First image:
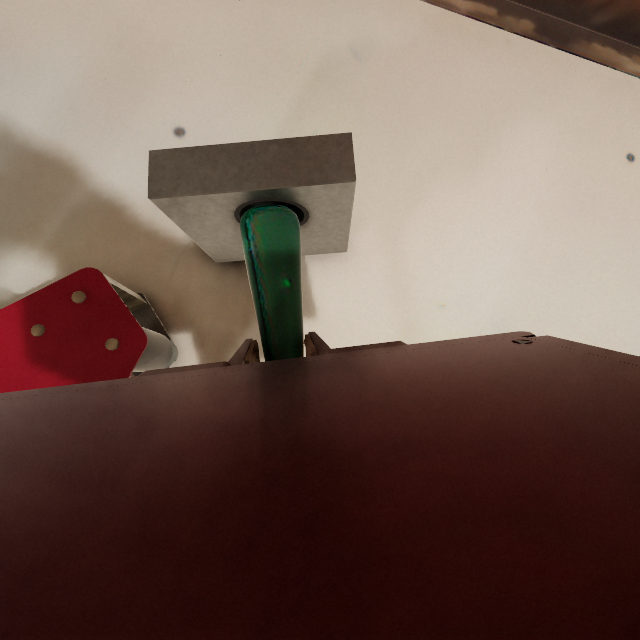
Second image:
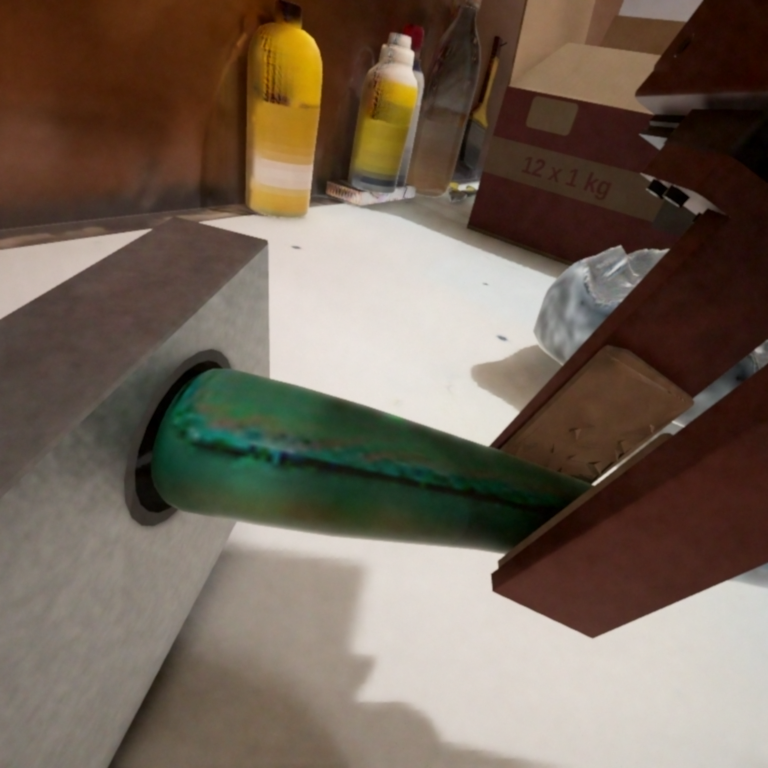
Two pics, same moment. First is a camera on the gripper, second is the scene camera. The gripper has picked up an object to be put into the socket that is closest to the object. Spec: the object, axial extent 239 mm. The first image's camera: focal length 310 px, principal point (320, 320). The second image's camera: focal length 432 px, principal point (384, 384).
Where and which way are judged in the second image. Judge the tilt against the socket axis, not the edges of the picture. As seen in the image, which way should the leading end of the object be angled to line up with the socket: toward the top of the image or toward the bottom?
top
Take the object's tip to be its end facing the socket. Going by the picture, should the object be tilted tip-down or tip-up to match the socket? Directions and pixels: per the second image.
tip-up
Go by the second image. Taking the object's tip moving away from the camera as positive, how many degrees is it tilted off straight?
-2°
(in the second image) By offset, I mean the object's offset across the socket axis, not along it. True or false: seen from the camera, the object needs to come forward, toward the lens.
False
